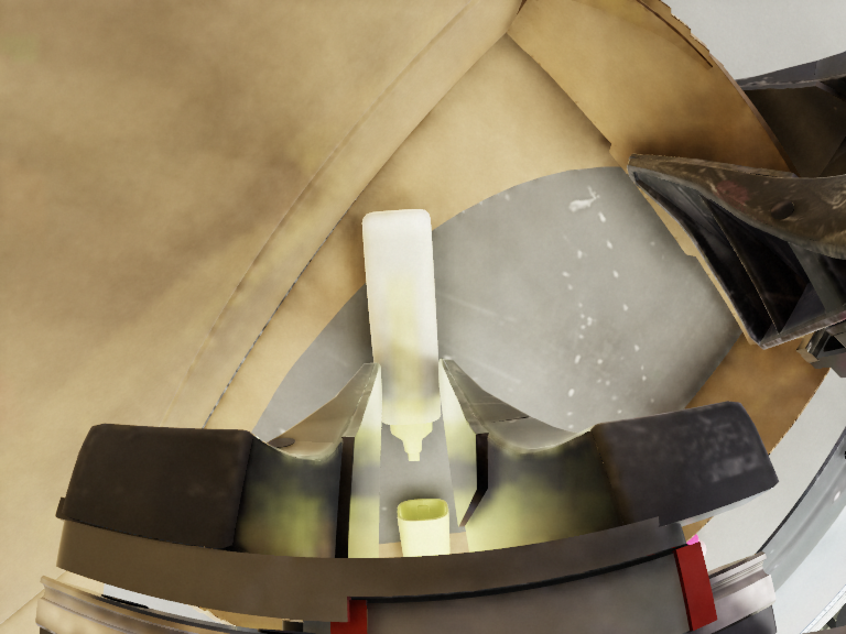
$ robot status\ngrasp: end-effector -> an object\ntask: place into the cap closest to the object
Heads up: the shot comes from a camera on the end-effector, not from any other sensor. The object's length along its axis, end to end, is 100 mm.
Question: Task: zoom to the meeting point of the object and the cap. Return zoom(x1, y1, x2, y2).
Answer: zoom(340, 410, 530, 600)
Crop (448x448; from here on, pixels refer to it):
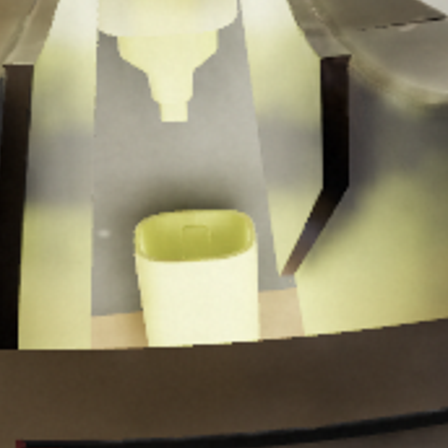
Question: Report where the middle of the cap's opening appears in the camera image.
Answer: (194, 235)
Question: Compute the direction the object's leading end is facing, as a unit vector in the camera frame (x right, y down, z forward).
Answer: [0.05, 0.95, 0.31]
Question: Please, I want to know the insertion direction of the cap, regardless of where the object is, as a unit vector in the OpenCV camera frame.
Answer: [0.07, 0.96, 0.26]
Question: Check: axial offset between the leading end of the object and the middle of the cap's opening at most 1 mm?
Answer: no
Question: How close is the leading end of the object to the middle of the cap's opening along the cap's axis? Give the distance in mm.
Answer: 30.8 mm
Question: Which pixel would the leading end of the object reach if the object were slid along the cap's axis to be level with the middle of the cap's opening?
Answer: (186, 245)
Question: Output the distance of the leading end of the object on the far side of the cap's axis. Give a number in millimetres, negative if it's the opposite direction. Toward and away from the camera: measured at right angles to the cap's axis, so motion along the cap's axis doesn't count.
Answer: -2.9
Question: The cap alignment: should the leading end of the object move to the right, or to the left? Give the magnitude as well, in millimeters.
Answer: 1.7 mm right
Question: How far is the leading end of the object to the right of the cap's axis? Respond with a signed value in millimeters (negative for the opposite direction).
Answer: -1.7
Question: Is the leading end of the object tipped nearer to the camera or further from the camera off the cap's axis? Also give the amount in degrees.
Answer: 3 deg further
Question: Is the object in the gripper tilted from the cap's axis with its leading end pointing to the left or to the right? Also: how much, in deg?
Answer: 0 deg
